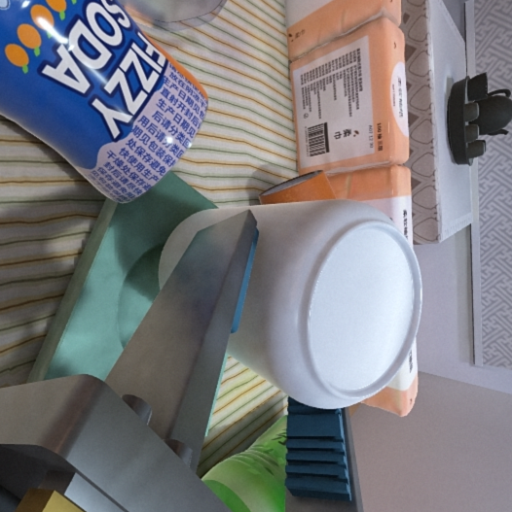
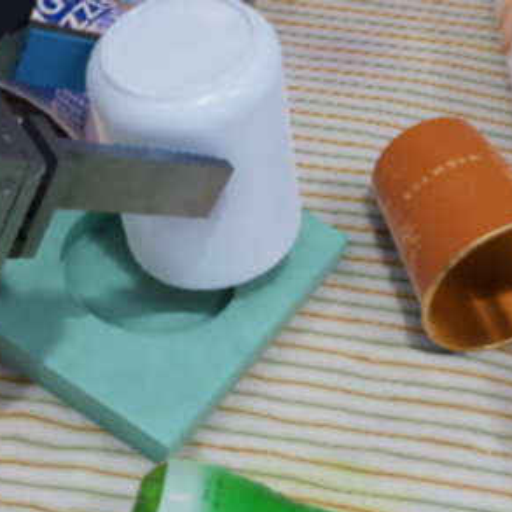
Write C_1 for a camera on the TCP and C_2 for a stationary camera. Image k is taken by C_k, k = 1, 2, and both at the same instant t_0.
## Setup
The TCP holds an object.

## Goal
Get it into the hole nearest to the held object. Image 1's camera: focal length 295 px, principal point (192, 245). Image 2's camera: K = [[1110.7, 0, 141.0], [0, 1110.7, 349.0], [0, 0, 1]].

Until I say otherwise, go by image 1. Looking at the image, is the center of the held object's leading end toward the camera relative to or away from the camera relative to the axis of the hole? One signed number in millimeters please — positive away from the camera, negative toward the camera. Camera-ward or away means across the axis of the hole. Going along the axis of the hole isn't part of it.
17.8

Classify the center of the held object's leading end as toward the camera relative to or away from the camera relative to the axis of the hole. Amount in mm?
Away, 17.8 mm

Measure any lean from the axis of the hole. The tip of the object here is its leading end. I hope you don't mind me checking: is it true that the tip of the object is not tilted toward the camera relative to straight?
Yes

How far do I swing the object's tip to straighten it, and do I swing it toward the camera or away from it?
15°, toward the camera

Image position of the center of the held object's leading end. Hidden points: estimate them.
(215, 270)

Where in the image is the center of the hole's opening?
(176, 305)

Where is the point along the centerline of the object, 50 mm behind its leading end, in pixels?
(271, 284)

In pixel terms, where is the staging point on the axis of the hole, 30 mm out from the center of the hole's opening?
(212, 314)

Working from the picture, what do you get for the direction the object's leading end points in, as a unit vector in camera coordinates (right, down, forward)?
[-0.44, -0.06, 0.89]

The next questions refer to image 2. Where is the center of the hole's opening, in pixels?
(150, 262)

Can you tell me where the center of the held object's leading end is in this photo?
(213, 222)

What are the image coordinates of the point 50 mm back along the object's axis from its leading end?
(196, 137)

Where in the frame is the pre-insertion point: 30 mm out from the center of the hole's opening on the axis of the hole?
(158, 214)

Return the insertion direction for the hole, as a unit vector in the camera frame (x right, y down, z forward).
[-0.09, 0.59, 0.80]

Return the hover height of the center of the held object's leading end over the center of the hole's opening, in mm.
10.8 mm

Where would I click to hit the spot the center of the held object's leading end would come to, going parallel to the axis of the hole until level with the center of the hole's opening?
(209, 239)

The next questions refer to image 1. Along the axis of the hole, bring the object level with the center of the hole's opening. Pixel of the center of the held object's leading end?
(203, 269)

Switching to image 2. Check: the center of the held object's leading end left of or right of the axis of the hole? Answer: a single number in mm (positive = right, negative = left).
23.5

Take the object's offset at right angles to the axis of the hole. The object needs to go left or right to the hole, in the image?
Left
